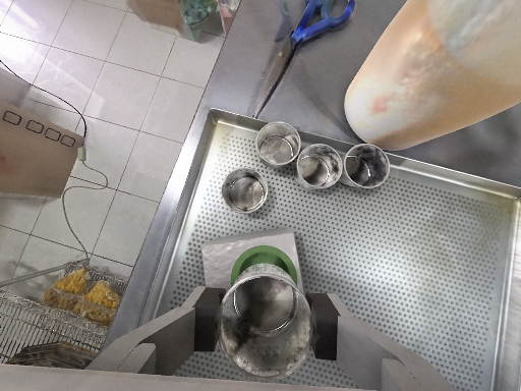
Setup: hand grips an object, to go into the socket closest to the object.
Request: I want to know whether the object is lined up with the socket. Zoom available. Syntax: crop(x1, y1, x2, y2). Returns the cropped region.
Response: crop(200, 230, 330, 360)
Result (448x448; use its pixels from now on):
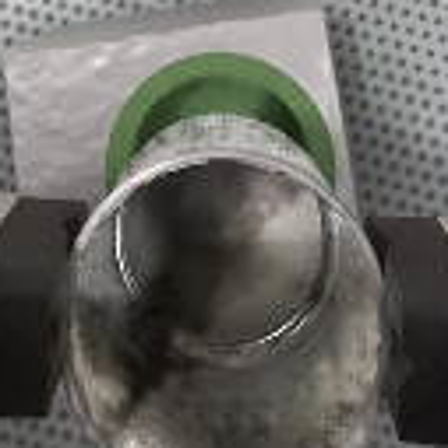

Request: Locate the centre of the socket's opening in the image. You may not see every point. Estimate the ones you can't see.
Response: x=220, y=169

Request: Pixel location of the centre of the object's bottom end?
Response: x=222, y=229

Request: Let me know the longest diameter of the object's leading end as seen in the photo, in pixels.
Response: 243 px

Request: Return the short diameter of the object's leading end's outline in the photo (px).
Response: 226 px

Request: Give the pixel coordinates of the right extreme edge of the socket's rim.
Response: x=312, y=164

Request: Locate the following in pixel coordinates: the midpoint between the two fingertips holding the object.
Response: x=223, y=246

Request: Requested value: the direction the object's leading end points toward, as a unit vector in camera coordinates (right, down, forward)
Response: [0.02, 0.14, 0.99]

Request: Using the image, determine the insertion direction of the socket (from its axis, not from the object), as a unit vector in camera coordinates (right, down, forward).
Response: [0.00, 0.10, 1.00]

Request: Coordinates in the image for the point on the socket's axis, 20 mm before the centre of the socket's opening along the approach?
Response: x=222, y=217

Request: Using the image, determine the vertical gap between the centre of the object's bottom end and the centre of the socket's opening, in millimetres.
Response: 28.7 mm

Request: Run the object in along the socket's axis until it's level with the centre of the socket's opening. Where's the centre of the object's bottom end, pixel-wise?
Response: x=218, y=158

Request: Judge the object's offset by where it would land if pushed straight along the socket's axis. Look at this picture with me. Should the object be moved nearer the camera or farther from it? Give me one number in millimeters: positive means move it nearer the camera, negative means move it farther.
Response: -2.4 mm

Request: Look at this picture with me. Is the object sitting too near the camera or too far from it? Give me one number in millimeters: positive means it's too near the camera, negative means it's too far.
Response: +2.4 mm
